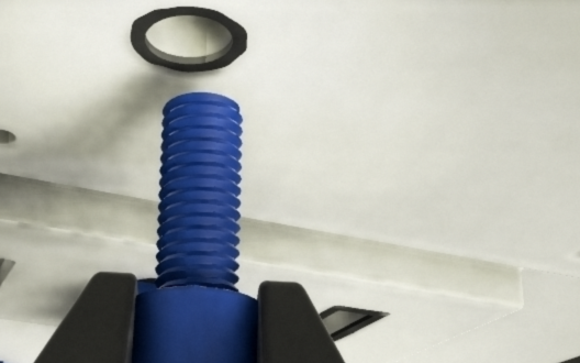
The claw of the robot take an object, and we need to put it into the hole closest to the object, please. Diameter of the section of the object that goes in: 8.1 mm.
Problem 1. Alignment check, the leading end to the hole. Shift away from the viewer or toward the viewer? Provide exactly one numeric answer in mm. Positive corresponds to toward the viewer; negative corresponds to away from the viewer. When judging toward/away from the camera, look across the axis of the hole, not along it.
4
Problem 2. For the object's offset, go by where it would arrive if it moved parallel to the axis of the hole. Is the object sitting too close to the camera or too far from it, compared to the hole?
Too far
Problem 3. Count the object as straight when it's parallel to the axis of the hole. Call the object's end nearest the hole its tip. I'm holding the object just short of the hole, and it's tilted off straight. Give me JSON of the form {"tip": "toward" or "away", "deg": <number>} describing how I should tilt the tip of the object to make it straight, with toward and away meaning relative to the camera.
{"tip": "away", "deg": 3.2}
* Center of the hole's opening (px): (188, 40)
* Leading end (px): (202, 110)
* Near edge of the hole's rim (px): (189, 15)
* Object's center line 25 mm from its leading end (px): (194, 351)
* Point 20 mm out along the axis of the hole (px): (182, 224)
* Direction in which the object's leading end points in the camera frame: [0.04, -0.96, 0.29]
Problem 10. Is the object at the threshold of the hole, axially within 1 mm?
No
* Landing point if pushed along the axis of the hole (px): (204, 60)
